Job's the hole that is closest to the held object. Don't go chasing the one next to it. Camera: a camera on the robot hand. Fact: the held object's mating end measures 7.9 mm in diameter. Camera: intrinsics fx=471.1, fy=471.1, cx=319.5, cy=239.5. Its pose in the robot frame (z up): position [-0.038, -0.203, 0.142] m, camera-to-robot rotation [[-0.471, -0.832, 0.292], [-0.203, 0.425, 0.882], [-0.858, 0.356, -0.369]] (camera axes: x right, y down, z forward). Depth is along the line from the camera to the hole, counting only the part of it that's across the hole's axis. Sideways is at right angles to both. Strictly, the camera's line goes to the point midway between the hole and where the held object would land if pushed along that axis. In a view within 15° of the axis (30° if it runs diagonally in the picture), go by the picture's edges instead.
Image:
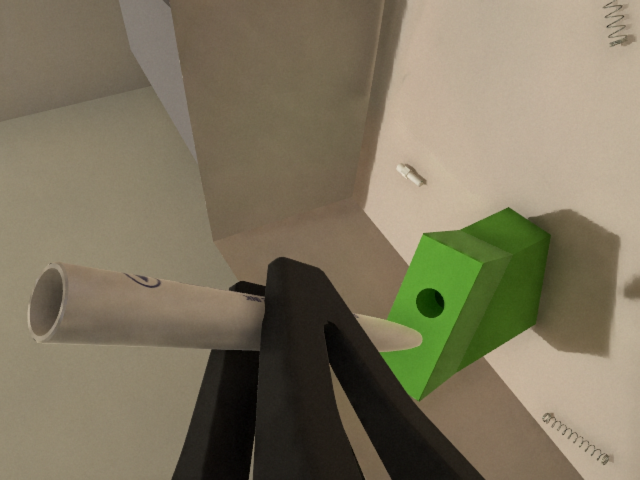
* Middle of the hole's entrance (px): (429, 303)
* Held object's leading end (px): (415, 339)
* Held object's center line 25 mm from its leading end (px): (373, 334)
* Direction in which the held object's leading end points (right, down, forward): [0.60, 0.21, 0.77]
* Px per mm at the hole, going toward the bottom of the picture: 3.2

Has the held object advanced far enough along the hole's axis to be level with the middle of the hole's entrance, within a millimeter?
No
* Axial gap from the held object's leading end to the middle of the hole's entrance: 13.1 mm
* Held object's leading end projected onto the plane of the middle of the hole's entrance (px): (433, 330)

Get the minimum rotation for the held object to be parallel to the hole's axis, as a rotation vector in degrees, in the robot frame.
[-6, -11, -8]

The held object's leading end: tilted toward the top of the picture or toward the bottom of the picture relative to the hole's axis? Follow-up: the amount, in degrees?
13.8° down

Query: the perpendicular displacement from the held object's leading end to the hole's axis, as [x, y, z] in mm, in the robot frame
[7.7, -3.3, -2.4]

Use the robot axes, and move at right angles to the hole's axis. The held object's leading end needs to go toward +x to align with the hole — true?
Yes

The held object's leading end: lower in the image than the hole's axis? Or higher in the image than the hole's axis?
Lower

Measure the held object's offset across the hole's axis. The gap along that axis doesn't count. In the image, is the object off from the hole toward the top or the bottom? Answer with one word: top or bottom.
bottom
